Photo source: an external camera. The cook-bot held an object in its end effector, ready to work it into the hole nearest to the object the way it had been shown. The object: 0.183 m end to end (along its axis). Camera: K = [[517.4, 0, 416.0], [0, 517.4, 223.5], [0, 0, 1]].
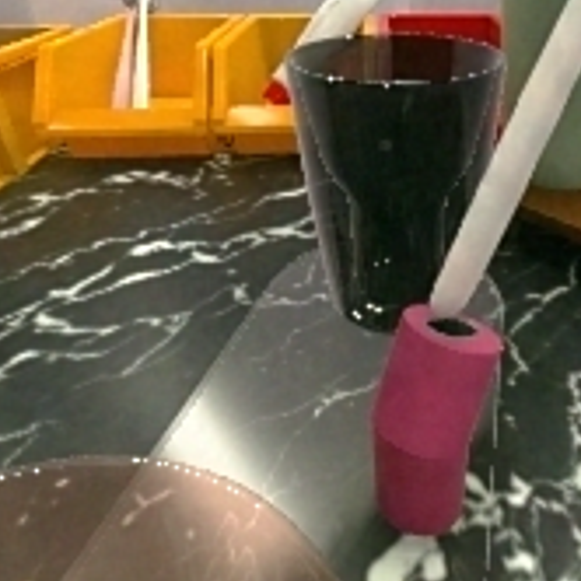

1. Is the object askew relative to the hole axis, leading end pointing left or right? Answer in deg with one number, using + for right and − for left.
-7
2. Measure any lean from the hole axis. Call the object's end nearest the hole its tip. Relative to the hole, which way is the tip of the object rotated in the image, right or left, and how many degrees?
Left, 7 degrees
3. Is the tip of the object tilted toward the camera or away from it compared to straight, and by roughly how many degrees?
Away from the camera, 5°
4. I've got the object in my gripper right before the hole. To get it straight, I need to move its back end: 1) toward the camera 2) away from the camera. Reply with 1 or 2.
2
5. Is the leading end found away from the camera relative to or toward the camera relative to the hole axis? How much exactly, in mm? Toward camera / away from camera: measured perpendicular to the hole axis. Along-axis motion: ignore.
Unclear from this view: probably between 9.0 mm toward and 4.0 mm away. A closer look or another angle would help.
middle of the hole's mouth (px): (452, 327)
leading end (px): (441, 315)
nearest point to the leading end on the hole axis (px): (455, 319)
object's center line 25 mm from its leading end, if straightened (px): (469, 229)
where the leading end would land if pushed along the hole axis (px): (439, 322)
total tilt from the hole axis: 8°
